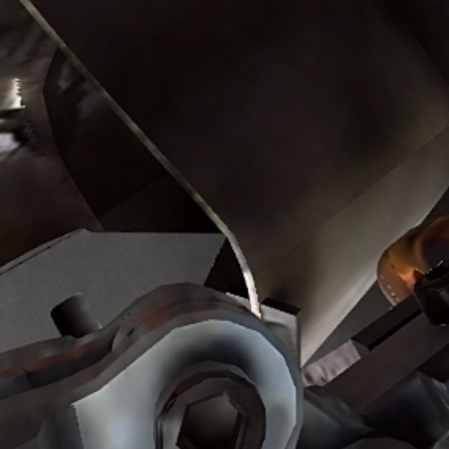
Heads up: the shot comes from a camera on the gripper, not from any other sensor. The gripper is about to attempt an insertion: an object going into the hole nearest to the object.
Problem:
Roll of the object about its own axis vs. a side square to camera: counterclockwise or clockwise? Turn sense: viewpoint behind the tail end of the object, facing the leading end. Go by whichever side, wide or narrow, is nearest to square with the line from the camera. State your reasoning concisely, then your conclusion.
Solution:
Across its leading end, its midline runs from [382, 262] to [403, 298]
Square to the camera, that would run from [389, 259] to [395, 302]
So it's rolled about 26° counterclockwise
=> counterclockwise

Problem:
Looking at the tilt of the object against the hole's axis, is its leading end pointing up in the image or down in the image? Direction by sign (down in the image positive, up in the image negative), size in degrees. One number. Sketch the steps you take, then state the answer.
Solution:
Leading end at [392, 280]
10 mm back along its center line: [423, 275]
If it were straight, that would be at [428, 274]
The difference has a component of 0.0 px down in the image
At about 5.8 px/mm, that's 0.0 / 5.8 = 0.0 mm
Its tail end leans asin(0.0 / 10) = 0° that way
=> 0

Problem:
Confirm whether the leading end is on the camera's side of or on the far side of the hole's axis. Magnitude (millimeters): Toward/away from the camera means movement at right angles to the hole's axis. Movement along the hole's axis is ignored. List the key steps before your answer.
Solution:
Leading end at [392, 280], hole at [81, 329]
Gap along the axis ≈ 172.7 mm
Pushed straight in, it lands at [72, 331]
Its miss has a component of 9.2 px towards the camera
Scale that way ≈ 2.97 px/mm
Offset = 9.2 / 2.97 = 3.1 mm
=> 3.1 mm to the camera's side

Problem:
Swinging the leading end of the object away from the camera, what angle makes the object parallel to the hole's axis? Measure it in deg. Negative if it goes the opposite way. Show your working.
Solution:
If it were straight, the object would be seen about 41° from end-on
It's seen about 33° from end-on
Its tail end leans 41 - 33 = 8° towards the camera, so its leading end points away from the camera
=> -8

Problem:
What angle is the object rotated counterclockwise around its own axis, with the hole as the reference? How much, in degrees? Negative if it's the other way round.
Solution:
1
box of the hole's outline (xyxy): [47, 289, 113, 370]
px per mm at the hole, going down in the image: 3.0
